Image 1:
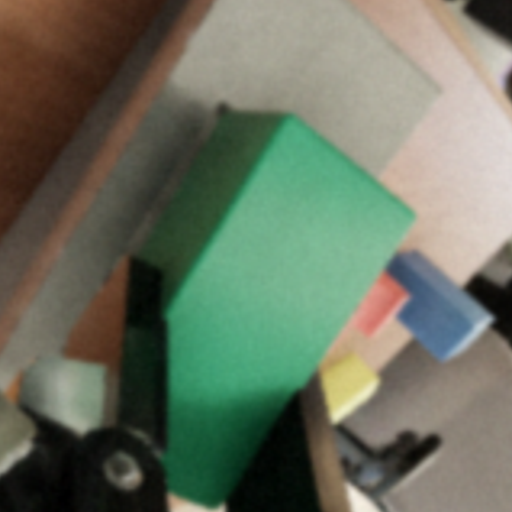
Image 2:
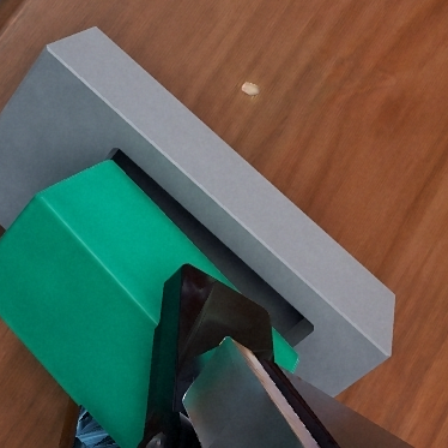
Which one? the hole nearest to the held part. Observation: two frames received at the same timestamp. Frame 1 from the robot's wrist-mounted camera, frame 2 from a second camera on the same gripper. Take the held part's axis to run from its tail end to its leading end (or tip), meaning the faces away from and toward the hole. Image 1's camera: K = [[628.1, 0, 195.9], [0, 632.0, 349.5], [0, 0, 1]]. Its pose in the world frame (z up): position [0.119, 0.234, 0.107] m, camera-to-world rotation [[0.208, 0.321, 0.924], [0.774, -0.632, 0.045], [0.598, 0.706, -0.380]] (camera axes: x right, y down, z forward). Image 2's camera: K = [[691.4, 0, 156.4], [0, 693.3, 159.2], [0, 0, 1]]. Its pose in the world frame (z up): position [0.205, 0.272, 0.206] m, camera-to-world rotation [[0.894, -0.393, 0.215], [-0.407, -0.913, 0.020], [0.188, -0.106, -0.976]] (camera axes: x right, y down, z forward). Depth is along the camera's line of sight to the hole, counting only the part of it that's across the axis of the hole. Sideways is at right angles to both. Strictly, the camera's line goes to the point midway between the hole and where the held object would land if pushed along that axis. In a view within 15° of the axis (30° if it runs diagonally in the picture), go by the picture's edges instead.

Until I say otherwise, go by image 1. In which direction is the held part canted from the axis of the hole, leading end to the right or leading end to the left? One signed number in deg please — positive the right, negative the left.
-7
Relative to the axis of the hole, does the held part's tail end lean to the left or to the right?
Right
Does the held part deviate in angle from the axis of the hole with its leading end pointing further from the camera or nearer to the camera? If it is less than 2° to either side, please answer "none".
Further
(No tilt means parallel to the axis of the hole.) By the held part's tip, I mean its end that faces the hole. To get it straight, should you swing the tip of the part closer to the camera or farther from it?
closer
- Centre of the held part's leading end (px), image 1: (199, 286)
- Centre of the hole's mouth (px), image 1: (193, 273)
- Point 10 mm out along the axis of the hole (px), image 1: (203, 291)
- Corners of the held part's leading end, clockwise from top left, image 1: (225, 106), (336, 191), (178, 436), (59, 381)
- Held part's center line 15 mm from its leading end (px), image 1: (223, 308)
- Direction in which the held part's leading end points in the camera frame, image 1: [-0.27, -0.35, 0.89]
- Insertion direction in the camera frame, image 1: [-0.19, -0.45, 0.87]
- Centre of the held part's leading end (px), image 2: (165, 291)
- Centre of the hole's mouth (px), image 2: (176, 274)
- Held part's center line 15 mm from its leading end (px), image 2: (135, 319)
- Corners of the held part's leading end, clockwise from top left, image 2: (110, 155), (304, 356), (219, 424), (45, 234)
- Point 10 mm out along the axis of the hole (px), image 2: (162, 296)
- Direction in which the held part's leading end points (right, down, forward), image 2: [0.43, -0.22, 0.88]
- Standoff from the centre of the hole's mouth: 7.4 mm
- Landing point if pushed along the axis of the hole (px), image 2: (176, 275)
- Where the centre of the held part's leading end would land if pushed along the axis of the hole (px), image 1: (192, 272)
